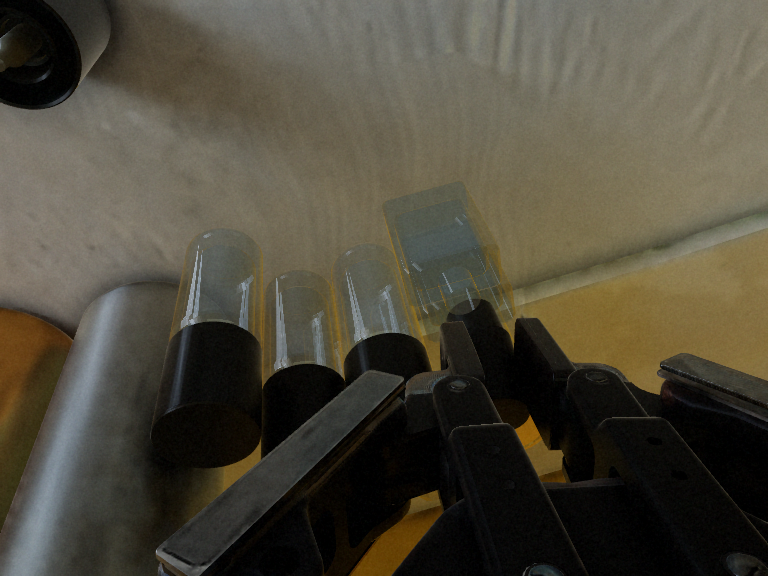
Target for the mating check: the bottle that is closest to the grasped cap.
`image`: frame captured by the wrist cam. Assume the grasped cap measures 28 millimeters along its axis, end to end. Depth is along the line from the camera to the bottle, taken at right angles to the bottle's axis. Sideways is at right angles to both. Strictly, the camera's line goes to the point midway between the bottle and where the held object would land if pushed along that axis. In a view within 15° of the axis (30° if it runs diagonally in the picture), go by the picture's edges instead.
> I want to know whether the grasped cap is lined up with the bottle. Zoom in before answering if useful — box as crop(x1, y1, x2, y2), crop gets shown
crop(380, 230, 570, 420)
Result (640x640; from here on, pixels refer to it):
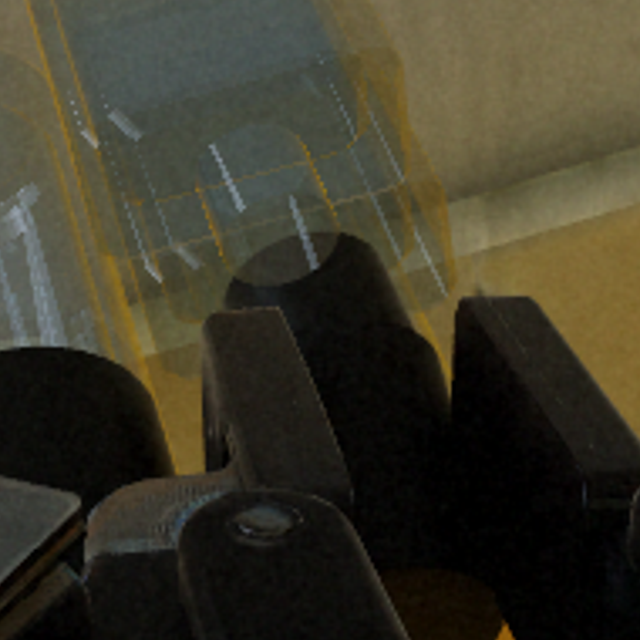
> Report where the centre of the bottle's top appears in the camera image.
(280, 240)
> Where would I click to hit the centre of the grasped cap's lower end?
(341, 385)
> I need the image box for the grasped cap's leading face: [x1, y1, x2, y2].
[241, 317, 441, 447]
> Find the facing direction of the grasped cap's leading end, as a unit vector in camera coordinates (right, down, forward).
[-0.05, -0.70, 0.72]
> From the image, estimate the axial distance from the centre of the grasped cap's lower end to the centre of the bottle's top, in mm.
18 mm
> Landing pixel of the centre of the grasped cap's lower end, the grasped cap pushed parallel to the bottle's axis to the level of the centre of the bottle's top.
(289, 259)
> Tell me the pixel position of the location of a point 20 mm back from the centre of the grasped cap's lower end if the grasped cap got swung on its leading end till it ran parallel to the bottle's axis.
(406, 545)
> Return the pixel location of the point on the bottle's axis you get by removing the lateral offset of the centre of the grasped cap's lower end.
(331, 366)
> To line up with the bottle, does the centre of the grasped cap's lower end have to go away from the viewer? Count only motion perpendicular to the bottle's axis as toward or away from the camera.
No
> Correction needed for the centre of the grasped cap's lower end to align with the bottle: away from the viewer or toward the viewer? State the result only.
Toward
